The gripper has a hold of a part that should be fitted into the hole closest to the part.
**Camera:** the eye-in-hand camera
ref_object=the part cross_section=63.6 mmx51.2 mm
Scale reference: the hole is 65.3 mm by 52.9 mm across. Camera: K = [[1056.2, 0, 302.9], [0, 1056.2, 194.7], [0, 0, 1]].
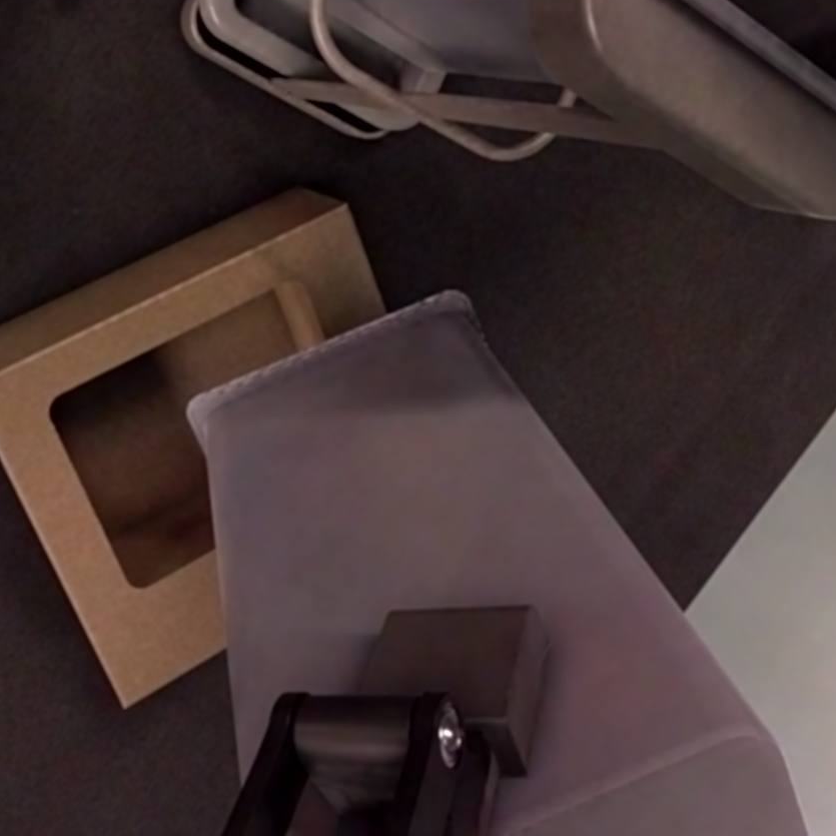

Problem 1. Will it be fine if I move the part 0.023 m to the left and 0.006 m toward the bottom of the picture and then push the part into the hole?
No. Swing the part's tail end 14° to the right and 6° toward the top of the picture, pivoting on its leading end. Then make that move, and guide it straight in.
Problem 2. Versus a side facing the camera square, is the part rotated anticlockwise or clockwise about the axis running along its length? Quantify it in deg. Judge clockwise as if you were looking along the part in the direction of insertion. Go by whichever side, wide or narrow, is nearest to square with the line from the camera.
Anticlockwise, 1°
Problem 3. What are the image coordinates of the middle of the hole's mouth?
[217, 433]
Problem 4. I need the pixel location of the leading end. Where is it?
[364, 441]
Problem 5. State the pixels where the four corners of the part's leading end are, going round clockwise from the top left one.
[180, 400], [462, 281], [535, 480], [271, 593]
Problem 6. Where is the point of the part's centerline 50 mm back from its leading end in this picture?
[419, 582]
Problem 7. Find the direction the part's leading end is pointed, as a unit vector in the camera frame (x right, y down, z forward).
[-0.13, -0.25, 0.96]
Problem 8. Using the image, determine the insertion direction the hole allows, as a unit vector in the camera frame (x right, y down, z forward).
[-0.38, -0.14, 0.92]
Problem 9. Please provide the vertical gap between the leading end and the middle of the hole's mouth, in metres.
0.031 m
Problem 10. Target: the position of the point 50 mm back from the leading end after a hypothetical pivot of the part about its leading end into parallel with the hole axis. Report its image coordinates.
[489, 545]
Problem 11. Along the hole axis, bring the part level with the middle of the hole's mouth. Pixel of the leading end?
[308, 395]
